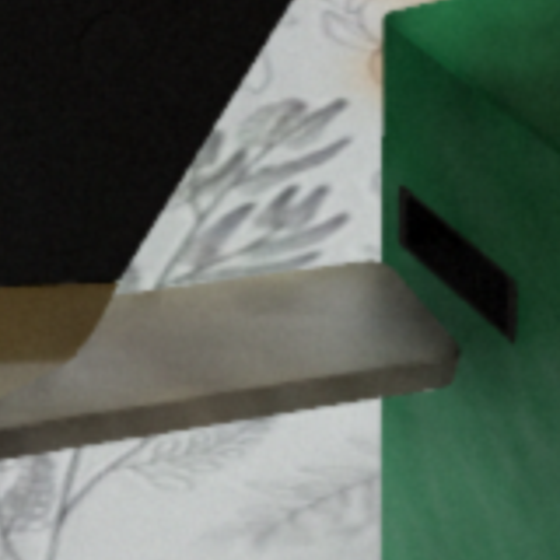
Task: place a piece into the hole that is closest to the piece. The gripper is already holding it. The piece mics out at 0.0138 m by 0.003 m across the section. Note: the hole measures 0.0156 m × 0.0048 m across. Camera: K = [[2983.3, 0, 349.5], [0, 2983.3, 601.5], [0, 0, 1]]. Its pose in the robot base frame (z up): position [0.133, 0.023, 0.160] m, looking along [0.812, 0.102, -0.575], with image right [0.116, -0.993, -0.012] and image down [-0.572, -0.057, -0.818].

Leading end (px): (423, 319)
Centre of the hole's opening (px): (456, 262)
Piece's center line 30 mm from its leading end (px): (78, 371)
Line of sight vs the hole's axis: 64 degrees
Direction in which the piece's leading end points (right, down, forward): [0.86, -0.17, 0.48]
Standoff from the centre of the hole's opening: 2.8 mm
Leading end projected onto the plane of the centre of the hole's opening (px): (454, 310)

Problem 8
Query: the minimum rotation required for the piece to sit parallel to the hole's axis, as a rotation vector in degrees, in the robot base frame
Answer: [-7, -5, -1]

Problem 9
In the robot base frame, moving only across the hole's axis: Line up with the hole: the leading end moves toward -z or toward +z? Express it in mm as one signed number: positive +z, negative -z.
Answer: 4.4

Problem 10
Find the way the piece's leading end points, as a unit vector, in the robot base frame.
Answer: [0.59, -0.80, -0.14]

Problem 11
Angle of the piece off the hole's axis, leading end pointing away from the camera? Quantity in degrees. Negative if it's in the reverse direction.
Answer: 6

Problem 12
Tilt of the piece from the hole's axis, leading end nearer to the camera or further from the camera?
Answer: Further

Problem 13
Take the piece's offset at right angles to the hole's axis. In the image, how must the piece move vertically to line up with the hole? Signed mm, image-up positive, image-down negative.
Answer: +3.6 mm

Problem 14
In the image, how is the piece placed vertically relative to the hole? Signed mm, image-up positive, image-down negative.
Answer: -3.6 mm

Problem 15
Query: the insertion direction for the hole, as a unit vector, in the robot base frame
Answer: [0.58, -0.82, 0.00]

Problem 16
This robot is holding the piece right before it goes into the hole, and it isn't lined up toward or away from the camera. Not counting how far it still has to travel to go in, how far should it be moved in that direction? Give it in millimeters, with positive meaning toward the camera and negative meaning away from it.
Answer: +2.5 mm

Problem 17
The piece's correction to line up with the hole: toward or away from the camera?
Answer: Toward

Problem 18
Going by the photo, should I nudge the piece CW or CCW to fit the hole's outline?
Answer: Nudge it 9° CCW.

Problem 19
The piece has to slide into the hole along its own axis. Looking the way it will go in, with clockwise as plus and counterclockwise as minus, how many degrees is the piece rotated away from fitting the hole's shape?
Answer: +9°
